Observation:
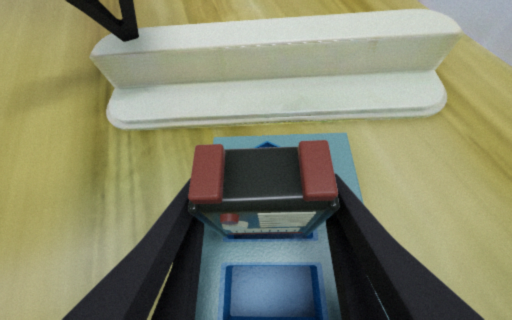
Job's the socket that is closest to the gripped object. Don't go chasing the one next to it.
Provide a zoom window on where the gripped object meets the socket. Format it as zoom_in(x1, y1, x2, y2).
zoom_in(170, 120, 350, 300)
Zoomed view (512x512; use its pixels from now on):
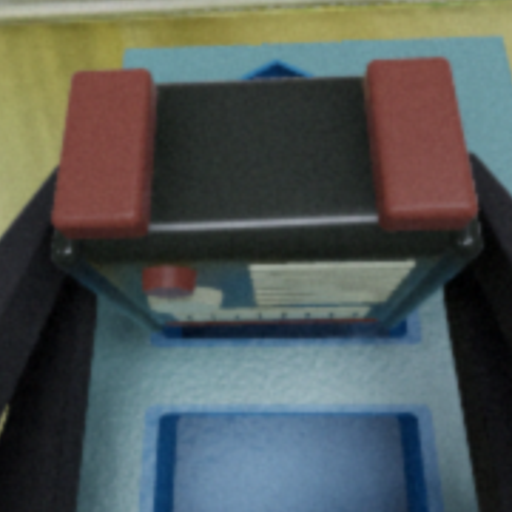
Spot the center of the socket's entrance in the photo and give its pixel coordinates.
(282, 273)
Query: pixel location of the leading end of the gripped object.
(269, 267)
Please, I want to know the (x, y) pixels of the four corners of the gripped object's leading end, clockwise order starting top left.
(157, 212), (380, 206), (395, 327), (150, 332)
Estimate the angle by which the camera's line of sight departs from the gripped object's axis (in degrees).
13°
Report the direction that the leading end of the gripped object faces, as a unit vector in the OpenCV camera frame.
[0.06, 0.46, 0.89]
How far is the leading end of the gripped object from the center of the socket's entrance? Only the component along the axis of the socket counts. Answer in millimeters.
Unclear from nearly end-on: roughly 2 to 17 mm. A look from the side would settle it.
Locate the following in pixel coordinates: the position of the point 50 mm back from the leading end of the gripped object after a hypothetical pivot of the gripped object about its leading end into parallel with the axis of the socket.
(259, 175)
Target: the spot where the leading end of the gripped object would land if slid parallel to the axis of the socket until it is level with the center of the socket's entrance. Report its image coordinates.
(270, 272)
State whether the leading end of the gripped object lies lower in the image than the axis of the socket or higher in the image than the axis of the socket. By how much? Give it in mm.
higher, 0.1 mm
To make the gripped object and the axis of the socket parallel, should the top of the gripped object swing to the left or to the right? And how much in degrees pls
0°
